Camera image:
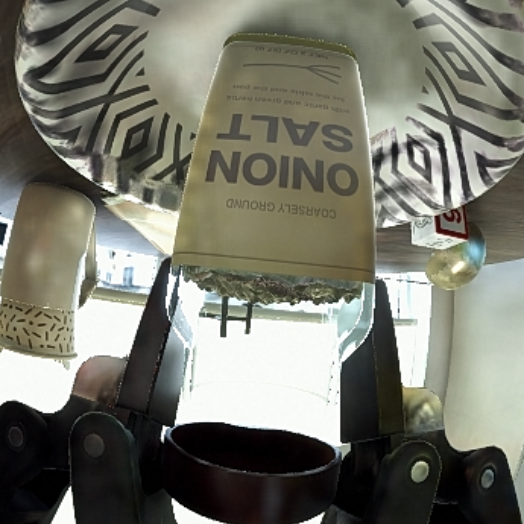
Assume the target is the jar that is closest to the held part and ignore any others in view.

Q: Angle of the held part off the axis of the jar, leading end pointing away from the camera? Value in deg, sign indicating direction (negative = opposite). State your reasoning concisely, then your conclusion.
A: Leading end at (253, 442)
10 mm back along its center line: (248, 476)
If it were straight, that would be at (250, 474)
The difference has a component of 3.3 px towards the camera
At about 1.94 px/mm, that's 3.3 / 1.94 = 1.7 mm
Its back end leans asin(1.7 / 10) = 10° that way, so its leading end points away from the camera
Answer: 10
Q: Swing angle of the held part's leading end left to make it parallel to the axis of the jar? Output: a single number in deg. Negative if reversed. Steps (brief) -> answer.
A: Leading end at (253, 442)
10 mm back along its center line: (248, 476)
If it were straight, that would be at (250, 474)
The difference has a component of 1.3 px left
At about 3.92 px/mm, that's 1.3 / 3.92 = 0.3 mm
Its back end leans asin(0.3 / 10) = 2° that way, so its leading end points right
Answer: 2
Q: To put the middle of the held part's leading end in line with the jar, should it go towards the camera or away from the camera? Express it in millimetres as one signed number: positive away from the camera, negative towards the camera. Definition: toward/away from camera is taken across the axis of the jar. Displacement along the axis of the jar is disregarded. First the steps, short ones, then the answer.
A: Leading end at (253, 442), jar at (258, 399)
Gap along the axis ≈ 11.1 mm
Pushed straight on, it lands at (257, 403)
Its miss has a component of 3.5 px towards the camera
Scale that way ≈ 1.18 px/mm
Offset = 3.5 / 1.18 = 3.0 mm
Answer: 3.0
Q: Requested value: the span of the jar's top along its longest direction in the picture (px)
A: 155 px
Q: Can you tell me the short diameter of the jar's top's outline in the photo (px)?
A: 46 px
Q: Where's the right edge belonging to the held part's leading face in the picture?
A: (339, 448)
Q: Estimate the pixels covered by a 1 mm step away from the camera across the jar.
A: 1.1
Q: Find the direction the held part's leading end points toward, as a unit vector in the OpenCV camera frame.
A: [0.13, -0.93, 0.34]
